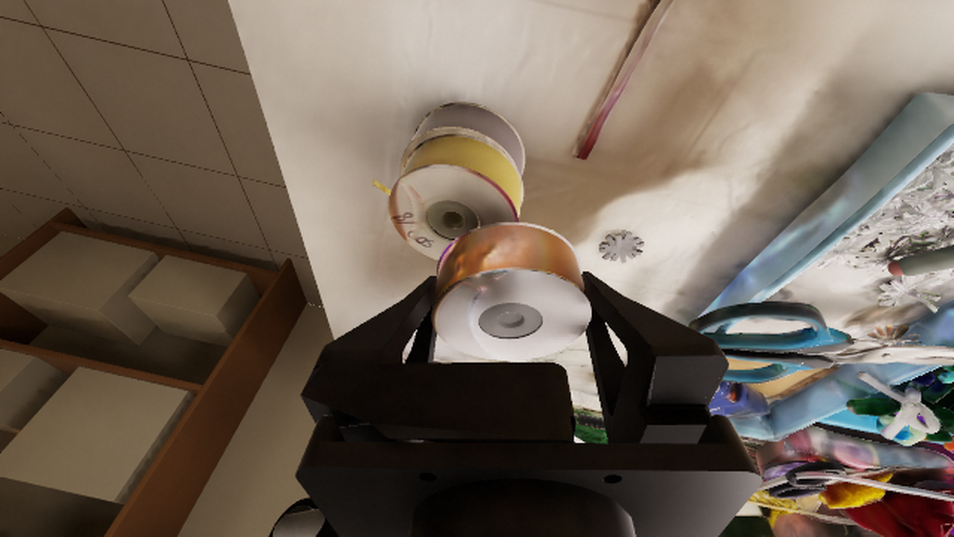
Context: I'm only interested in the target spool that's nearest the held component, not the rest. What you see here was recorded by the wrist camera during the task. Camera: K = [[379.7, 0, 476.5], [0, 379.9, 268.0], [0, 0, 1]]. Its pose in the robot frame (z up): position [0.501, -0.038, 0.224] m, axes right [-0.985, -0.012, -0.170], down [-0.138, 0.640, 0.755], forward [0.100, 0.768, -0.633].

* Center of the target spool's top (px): (452, 221)
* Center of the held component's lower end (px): (507, 275)
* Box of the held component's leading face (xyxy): [436, 221, 580, 316]
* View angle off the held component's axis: 49°
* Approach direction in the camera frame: [0.17, -0.76, 0.63]
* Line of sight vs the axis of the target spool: 45°
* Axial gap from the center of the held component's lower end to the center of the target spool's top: 26 mm
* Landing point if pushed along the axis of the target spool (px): (513, 238)
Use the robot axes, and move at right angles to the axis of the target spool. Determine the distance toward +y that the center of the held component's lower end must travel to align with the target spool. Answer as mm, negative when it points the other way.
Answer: -7
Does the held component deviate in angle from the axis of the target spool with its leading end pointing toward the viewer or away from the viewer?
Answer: Away
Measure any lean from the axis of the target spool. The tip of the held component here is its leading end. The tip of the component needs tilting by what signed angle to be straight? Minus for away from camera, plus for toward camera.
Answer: +3°
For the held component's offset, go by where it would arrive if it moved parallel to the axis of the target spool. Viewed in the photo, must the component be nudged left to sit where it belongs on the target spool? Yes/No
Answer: Yes
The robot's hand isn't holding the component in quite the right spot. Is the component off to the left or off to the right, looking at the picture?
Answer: It's off to the right.
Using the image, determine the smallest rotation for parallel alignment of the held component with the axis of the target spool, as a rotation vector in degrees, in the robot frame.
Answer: [-2, 9, 0]
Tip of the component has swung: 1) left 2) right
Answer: 1
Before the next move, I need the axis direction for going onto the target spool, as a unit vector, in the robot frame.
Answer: [0.00, 0.00, -1.00]
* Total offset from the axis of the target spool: 33 mm
